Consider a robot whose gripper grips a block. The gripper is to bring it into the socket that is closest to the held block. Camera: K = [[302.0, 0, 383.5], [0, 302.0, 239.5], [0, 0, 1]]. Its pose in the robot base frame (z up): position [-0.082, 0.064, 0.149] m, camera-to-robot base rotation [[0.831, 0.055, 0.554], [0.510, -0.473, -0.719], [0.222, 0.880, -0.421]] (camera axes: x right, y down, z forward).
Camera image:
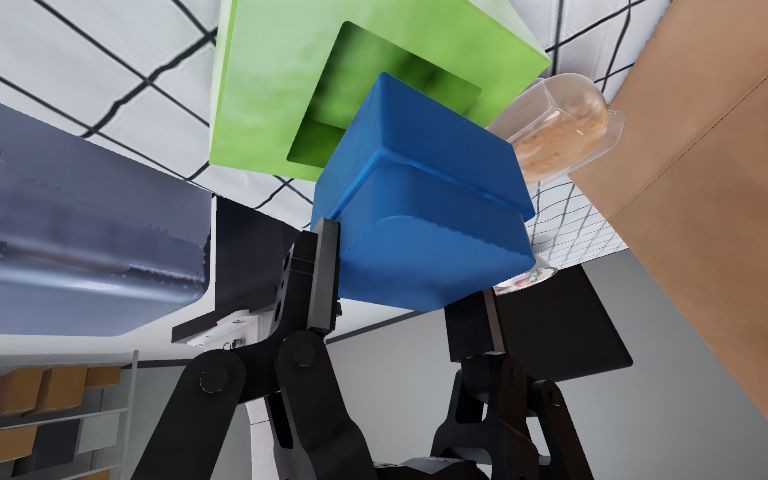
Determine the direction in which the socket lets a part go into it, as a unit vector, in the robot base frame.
[0.00, 0.00, -1.00]
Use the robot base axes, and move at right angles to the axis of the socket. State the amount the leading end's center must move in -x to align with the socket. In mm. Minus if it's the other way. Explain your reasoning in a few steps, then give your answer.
Move right ≈ -6.2 mm, along [0.70, 0.71, 0.00]
Move away from the camera ≈ -10.1 mm, along [0.71, -0.70, 0.00]
x: -6.2 × 0.7 + -10.1 × 0.71 = -11.5 mm
Final answer: 11.5
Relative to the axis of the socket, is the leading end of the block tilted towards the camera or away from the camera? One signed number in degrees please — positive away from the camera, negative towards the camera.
8
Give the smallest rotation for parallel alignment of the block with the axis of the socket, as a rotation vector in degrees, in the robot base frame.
[-2, 12, 0]
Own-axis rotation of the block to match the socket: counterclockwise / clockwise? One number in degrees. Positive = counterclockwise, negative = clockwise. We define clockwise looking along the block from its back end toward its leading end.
0
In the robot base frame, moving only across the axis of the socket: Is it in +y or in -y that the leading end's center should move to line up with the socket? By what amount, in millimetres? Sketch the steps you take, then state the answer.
Move right ≈ -6.2 mm, along [0.70, 0.71, 0.00]
Move away from the camera ≈ -10.1 mm, along [0.71, -0.70, 0.00]
y: -6.2 × 0.71 + -10.1 × -0.7 = 2.7 mm
Final answer: +y, 2.7 mm
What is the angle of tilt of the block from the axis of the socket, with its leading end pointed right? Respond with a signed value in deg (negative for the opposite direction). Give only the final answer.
10
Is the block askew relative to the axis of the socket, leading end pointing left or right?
Right
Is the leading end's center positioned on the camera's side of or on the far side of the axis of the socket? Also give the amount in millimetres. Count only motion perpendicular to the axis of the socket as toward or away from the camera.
Far side, 10.1 mm
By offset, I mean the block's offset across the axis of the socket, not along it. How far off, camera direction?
10.1 mm too far from the camera.
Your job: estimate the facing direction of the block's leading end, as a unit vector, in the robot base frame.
[0.22, 0.03, -0.98]
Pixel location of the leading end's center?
(407, 164)
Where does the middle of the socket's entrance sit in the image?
(380, 126)
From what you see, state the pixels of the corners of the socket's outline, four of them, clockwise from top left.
(344, 18), (483, 89), (399, 183), (285, 160)
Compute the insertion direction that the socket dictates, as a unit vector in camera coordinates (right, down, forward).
[-0.22, -0.88, 0.42]
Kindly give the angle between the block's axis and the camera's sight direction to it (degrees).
46°
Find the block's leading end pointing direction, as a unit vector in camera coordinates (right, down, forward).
[-0.02, -0.86, 0.51]
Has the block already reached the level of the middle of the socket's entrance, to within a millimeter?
No
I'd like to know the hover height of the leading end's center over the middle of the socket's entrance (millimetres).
16.7 mm
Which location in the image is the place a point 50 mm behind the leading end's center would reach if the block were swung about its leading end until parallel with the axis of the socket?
(441, 267)
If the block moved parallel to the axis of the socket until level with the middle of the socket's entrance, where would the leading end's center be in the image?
(398, 137)
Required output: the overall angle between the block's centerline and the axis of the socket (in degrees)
13°
